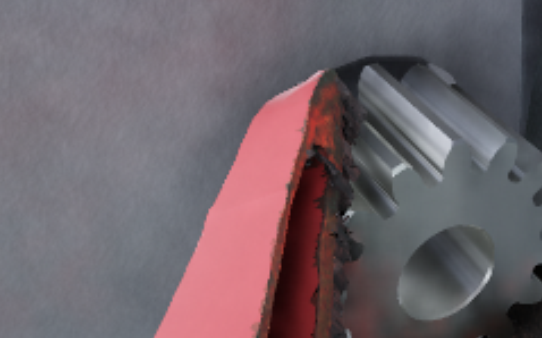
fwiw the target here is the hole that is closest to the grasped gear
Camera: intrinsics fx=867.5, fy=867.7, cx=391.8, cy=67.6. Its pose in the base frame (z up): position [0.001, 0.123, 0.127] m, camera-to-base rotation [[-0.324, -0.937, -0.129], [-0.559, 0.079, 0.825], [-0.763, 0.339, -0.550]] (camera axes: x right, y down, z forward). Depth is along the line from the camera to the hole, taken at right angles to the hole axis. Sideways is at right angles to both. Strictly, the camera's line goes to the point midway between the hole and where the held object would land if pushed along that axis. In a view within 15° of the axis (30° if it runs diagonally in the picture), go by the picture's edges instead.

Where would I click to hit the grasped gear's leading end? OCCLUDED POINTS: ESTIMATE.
[367, 181]

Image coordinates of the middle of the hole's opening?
[355, 165]

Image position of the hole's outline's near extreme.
[299, 87]

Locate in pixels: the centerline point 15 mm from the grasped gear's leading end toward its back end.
[412, 232]

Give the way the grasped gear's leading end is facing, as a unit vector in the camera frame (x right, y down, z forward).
[-0.46, -0.40, 0.79]

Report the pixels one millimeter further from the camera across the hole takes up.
4.0

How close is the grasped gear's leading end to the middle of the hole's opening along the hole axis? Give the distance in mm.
4 mm

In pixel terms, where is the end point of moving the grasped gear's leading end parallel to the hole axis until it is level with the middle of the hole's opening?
[356, 166]

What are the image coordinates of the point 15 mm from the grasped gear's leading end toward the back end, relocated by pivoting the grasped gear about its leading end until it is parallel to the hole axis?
[412, 244]

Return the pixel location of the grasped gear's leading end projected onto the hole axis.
[366, 181]

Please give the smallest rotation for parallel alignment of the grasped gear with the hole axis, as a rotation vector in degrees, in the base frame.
[-1, -2, -9]

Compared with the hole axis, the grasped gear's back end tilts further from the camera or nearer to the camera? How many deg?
8° nearer

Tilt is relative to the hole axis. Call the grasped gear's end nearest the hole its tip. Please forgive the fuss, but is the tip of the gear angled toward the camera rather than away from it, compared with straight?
No

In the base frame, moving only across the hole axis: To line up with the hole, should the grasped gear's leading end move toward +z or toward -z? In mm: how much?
0 mm
